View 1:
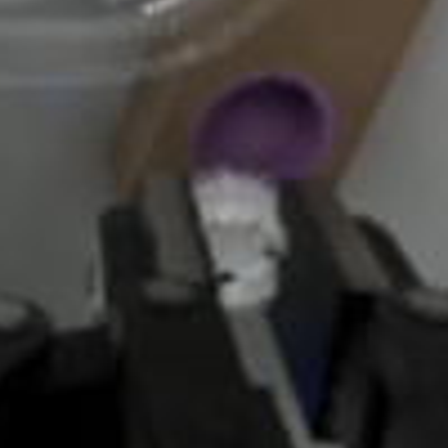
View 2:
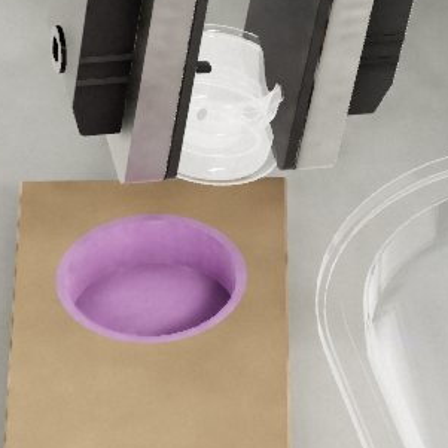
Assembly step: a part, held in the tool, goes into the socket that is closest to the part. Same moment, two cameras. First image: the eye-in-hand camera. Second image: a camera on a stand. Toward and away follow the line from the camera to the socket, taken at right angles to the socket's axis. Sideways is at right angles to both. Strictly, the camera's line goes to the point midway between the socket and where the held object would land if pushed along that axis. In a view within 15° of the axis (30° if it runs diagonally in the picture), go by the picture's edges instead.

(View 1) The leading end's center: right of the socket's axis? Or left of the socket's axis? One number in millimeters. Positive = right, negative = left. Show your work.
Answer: Leading end at (228, 217), socket at (259, 138)
Gap along the axis ≈ 15.6 mm
Pushed straight in, it lands at (203, 166)
Its miss has a component of 62.5 px left
Scale that way ≈ 6.33 px/mm
Offset = 62.5 / 6.33 = 9.9 mm
So: -9.9
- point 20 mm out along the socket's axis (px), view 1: (298, 202)
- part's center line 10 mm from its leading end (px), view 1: (231, 257)
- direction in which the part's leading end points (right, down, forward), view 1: [0.14, -0.58, 0.80]
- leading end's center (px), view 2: (204, 144)
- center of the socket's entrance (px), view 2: (151, 277)
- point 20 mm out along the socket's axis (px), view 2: (145, 155)
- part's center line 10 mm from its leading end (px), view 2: (218, 77)
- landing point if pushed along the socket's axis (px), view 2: (208, 238)

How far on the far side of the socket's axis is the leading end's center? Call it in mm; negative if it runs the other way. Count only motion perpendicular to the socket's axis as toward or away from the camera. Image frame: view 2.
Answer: 6.7

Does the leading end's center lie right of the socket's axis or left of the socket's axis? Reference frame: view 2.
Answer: right
